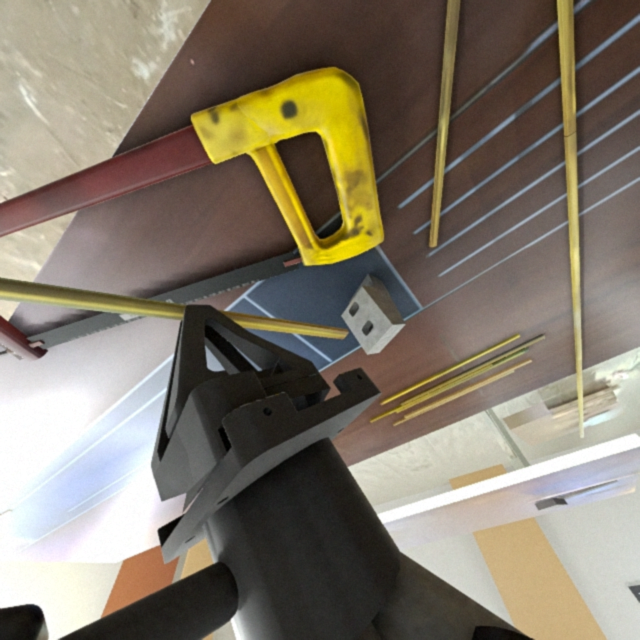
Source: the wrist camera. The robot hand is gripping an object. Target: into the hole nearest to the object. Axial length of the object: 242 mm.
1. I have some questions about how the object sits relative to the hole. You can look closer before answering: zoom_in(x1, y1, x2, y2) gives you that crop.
zoom_in(290, 260, 390, 360)
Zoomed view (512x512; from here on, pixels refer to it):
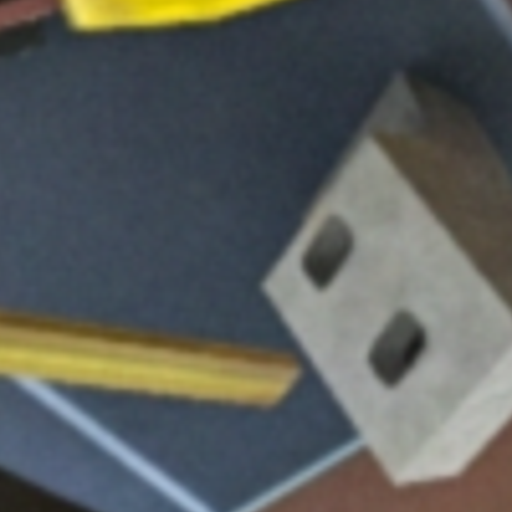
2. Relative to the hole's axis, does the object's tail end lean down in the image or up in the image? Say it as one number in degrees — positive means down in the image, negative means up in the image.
-9
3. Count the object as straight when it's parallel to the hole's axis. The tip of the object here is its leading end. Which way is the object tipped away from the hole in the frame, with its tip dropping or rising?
dropping
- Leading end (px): (281, 380)
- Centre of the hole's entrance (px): (396, 348)
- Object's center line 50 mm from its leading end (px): (42, 349)
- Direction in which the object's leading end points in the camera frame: [0.79, 0.13, 0.61]
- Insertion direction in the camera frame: [0.79, -0.02, 0.61]
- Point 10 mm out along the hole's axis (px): (360, 350)
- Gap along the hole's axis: 33.2 mm
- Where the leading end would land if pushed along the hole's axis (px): (407, 370)
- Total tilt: 9°
